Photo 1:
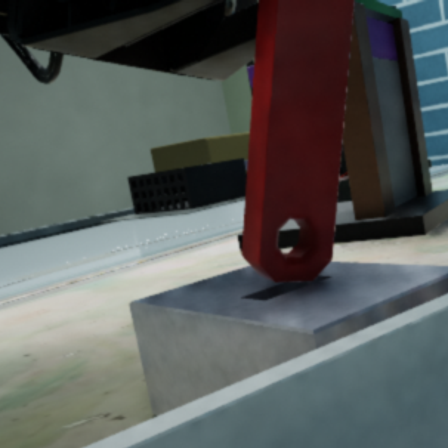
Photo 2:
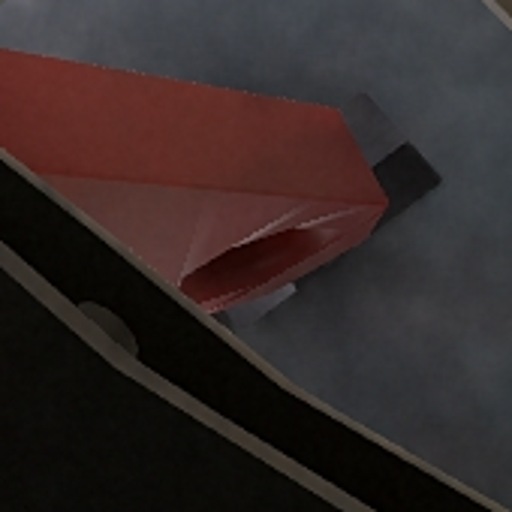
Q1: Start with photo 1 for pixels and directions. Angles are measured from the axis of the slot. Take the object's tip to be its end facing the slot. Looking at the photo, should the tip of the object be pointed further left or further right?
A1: It should be pointed further right.

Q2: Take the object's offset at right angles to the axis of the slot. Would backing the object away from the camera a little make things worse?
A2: Yes
